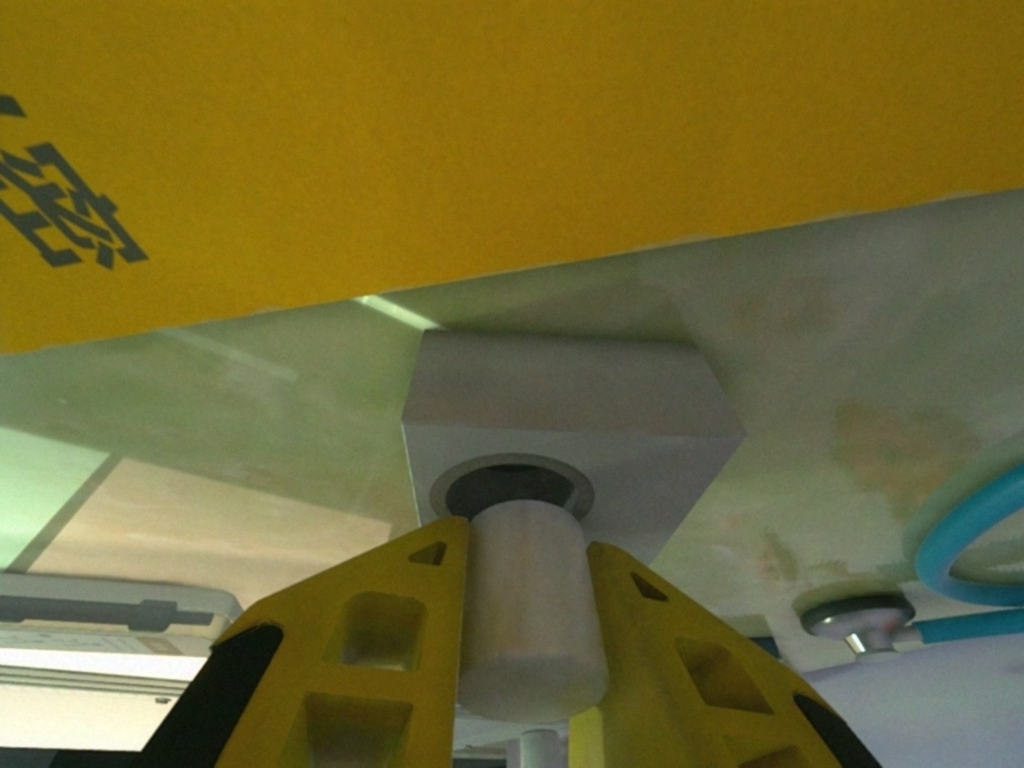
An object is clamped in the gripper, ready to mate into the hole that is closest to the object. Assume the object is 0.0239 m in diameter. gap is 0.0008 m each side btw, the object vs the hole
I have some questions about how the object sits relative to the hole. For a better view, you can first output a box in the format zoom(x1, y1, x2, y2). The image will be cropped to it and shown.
zoom(350, 358, 760, 768)
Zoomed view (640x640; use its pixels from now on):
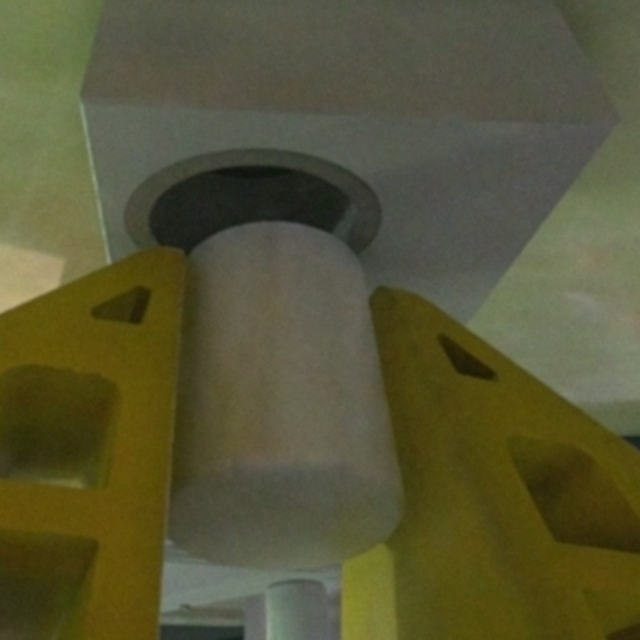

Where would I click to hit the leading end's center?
[270, 285]

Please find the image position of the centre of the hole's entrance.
[253, 226]

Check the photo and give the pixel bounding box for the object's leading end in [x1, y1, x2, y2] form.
[178, 222, 363, 339]

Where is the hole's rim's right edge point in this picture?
[357, 224]

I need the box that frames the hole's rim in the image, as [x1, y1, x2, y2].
[148, 164, 356, 274]

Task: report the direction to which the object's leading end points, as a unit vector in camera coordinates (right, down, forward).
[-0.01, -0.53, 0.85]

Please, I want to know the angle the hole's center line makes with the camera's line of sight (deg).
60°

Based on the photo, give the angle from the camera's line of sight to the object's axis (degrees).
54°

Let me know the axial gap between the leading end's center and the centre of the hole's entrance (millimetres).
3.1 mm

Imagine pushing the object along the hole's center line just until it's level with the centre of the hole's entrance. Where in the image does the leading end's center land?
[270, 262]

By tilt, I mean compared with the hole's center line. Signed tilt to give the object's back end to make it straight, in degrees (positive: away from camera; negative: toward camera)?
+11°

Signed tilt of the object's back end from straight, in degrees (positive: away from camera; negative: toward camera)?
-11°

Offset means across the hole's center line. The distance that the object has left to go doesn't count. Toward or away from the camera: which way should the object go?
Toward the camera

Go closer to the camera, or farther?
Closer.
